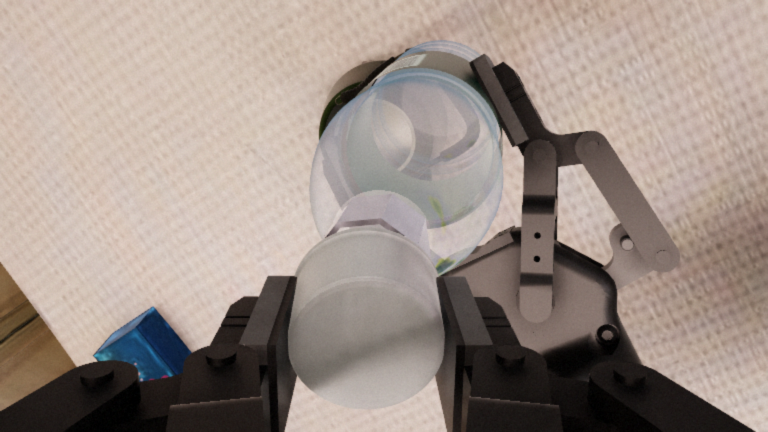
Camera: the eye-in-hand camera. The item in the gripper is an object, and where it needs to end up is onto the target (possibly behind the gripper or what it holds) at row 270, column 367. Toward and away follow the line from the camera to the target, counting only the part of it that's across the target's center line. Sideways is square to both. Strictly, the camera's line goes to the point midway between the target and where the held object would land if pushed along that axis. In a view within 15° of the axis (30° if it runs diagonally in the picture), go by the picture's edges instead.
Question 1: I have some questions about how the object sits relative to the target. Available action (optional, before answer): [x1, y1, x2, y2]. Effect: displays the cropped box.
[210, 182, 460, 432]
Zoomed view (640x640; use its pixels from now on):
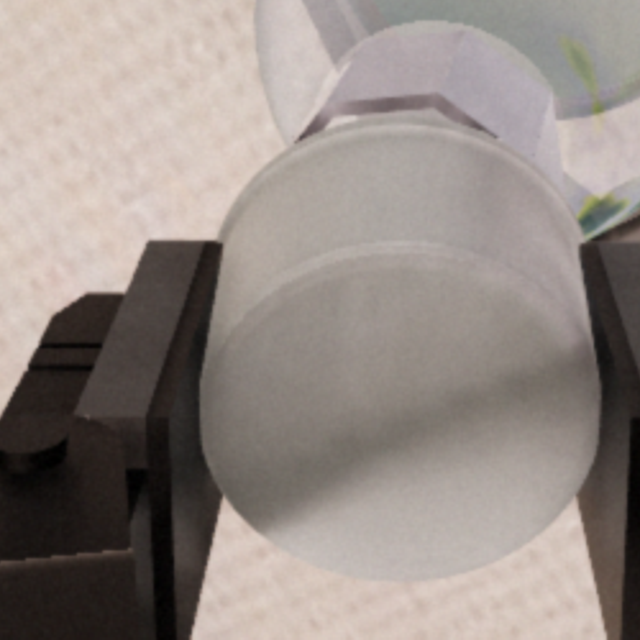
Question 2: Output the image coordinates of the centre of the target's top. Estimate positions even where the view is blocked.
x=403, y=226
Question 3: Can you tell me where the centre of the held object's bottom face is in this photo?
x=401, y=286
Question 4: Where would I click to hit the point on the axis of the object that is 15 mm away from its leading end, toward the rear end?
x=400, y=380
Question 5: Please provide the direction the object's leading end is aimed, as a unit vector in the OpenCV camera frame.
[-0.02, -0.41, 0.91]
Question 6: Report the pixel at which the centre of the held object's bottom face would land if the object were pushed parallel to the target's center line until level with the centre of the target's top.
x=410, y=262
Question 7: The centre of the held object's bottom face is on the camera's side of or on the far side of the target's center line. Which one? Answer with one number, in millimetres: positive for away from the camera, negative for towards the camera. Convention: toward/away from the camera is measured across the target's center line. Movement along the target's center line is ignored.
+3.1
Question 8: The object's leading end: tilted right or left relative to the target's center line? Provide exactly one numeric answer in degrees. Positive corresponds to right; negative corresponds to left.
-11
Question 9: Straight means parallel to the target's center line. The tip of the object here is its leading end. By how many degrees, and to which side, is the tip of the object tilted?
11° to the left
